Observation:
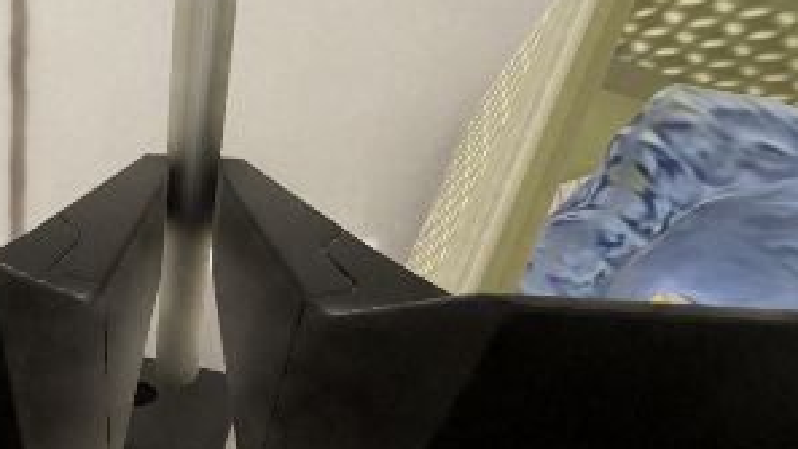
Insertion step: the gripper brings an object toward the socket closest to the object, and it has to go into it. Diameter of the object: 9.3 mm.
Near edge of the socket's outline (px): (132, 406)
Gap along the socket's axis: 5.4 mm
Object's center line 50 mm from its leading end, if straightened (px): (192, 140)
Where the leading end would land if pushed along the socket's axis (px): (174, 395)
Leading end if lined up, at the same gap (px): (135, 372)
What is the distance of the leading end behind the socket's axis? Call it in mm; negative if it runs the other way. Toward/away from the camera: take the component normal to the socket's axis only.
-0.2
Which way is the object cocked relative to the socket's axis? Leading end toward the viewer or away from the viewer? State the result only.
Away
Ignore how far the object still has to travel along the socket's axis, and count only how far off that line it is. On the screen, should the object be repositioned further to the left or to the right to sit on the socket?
It should be repositioned further to the left.
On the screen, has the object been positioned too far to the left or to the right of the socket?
It has been positioned too far to the right.
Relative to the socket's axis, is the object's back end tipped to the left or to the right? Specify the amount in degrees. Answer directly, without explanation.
0°
